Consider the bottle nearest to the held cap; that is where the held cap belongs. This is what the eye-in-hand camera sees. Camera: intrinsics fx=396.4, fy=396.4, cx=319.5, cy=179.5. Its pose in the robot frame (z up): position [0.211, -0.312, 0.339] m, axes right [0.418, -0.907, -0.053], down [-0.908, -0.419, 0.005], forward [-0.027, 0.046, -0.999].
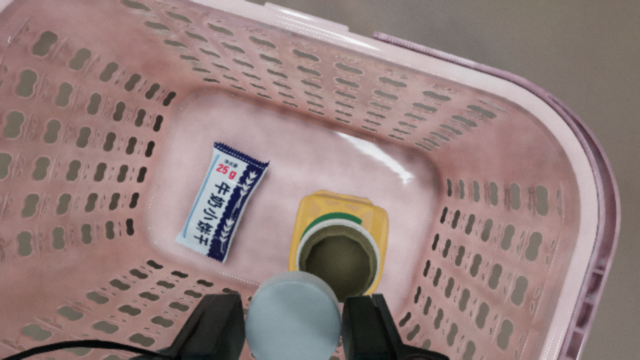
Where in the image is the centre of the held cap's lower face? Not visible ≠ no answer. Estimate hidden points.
(294, 316)
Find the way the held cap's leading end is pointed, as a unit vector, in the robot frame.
[-0.05, 0.06, -1.00]
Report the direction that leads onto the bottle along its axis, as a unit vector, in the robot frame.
[0.00, 0.00, -1.00]
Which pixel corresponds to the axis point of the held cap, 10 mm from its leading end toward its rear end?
(293, 325)
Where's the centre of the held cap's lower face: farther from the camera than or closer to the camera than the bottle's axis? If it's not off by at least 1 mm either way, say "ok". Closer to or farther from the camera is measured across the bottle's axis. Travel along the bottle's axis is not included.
Farther
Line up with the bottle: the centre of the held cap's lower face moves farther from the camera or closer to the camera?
Closer
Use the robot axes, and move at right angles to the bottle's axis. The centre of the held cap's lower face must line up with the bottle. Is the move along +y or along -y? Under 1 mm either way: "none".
-y
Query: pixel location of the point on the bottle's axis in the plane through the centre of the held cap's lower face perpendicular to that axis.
(337, 277)
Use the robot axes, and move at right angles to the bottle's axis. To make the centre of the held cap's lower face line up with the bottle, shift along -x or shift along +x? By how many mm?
+x, 22.9 mm
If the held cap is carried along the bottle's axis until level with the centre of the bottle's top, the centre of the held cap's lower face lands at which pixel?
(299, 303)
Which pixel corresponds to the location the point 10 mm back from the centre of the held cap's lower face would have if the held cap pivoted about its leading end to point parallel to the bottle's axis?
(291, 325)
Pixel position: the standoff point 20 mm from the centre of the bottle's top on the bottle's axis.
(337, 278)
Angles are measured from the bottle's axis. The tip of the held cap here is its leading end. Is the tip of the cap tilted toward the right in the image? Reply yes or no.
no
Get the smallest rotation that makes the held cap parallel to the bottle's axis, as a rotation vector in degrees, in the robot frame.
[-3, -3, 0]
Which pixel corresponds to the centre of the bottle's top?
(337, 267)
